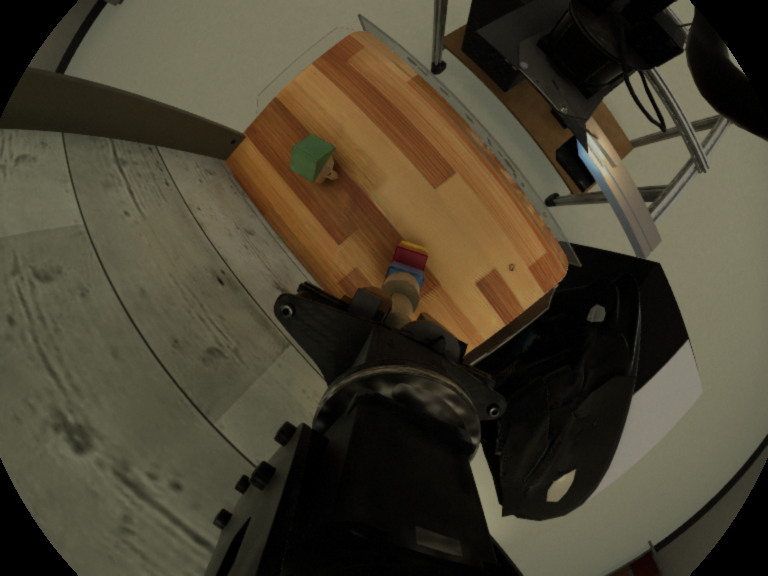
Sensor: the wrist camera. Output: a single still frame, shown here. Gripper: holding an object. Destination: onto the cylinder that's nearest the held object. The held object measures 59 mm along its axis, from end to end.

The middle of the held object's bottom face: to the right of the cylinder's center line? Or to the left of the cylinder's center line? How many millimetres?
0.1 mm left
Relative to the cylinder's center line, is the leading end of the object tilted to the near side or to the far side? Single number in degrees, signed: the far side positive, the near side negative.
+6
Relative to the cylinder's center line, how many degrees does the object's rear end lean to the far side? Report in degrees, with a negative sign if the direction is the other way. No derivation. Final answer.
-6
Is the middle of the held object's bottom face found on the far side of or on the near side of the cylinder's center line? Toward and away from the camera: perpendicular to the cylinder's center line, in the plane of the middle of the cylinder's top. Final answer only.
far side
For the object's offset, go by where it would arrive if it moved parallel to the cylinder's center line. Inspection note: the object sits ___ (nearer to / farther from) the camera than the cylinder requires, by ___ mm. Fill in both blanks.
Farther from, 7.1 mm
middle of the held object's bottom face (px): (395, 310)
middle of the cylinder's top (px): (398, 299)
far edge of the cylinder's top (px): (393, 318)
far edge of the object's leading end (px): (390, 326)
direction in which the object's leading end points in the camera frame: [0.04, -0.14, 0.99]
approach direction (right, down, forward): [0.12, -0.23, 0.97]
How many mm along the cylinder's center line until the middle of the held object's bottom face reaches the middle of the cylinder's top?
Can't tell exactly from this far: about 0 to 19 mm. A closer look would help.
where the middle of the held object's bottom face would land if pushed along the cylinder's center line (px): (395, 308)
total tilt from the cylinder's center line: 7°
